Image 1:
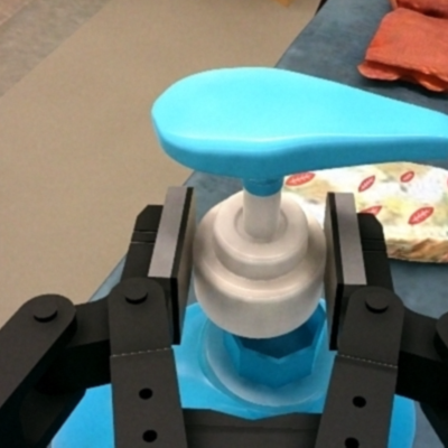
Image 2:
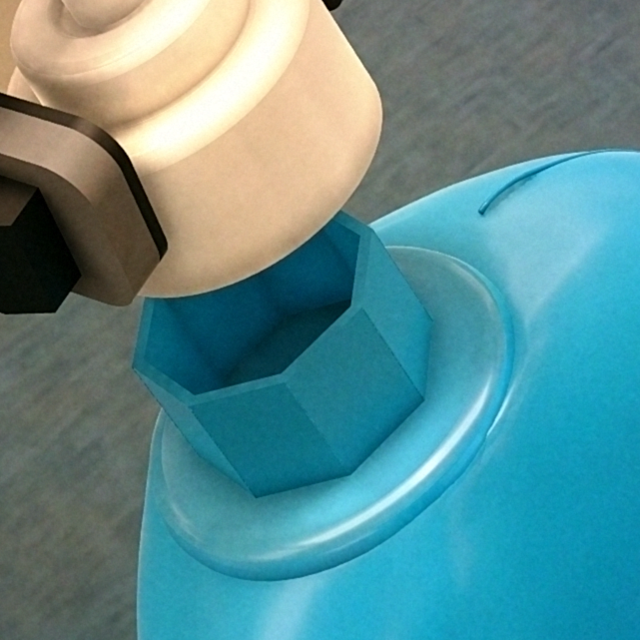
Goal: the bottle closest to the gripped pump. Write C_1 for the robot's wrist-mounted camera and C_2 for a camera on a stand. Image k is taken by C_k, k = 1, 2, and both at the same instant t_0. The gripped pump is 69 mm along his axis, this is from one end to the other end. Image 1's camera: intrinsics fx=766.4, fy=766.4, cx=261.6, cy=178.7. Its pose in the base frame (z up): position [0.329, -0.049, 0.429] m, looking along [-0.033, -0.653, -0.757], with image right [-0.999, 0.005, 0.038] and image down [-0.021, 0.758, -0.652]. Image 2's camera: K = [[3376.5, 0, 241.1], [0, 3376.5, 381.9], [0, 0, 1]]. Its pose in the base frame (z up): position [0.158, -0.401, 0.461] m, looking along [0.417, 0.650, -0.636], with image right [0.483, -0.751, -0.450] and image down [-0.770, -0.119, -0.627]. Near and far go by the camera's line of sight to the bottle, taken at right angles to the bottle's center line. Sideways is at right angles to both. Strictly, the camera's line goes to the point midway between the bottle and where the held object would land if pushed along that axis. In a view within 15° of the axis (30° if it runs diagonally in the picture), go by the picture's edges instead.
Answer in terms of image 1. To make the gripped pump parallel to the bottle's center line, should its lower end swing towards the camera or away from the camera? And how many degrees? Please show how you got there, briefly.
If it were straight, the gripped pump would be seen about 33° from end-on
It's seen about 33° from end-on
Its rear end leans 33 - 33 = 0°
So: 0°

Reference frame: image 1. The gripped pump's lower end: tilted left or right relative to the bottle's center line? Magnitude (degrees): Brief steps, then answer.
Lower end at (258, 281)
50 mm back along its center line: (263, 160)
If it were straight, that would be at (266, 160)
The difference has a component of 2.4 px left
At about 4.39 px/mm, that's 2.4 / 4.39 = 0.5 mm
Its rear end leans asin(0.5 / 50) = 1° that way, so its lower end points right
So: 1° right

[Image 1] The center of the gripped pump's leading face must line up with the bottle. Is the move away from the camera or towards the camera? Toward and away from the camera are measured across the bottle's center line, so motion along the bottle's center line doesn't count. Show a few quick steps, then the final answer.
Image 1: lower end at (258, 281), bottle at (275, 316)
Image 2: lower end at (229, 170), bottle at (251, 297)
Let g be the gap along the axis, d the offset away from image 1's camera, and s the offset to the right in image 1
s ≈ -5.6 mm
In image 1 it looks 9.1 mm out along the axis: 0.51 g + 0.86 d + 0.02 s = 9.1
In image 2 it looks 12.3 mm out along the axis: 0.78 g - 0.54 d - 0.3 s = 12.3
Solving: g = 14.9 mm, d = 1.9 mm
So: Towards

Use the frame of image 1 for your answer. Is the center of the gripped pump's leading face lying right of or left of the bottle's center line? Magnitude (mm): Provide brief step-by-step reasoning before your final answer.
Lower end at (258, 281), bottle at (275, 316)
Gap along the axis ≈ 14.8 mm
Pushed straight on, it lands at (256, 309)
Its miss has a component of 19.3 px left
Scale that way ≈ 3.44 px/mm
Offset = 19.3 / 3.44 = 5.6 mm
So: 5.6 mm left
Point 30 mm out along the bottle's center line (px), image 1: (281, 256)
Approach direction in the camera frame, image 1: [-0.04, 0.65, 0.76]
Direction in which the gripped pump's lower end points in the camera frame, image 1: [-0.03, 0.65, 0.76]
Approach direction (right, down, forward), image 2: [0.45, 0.63, 0.64]
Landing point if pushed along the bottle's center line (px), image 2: (291, 261)

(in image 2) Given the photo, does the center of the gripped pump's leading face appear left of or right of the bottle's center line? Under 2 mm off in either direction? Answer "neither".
Right

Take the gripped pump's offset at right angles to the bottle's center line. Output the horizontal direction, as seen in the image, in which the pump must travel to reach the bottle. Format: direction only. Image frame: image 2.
left

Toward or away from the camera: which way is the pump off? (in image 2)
Away from the camera
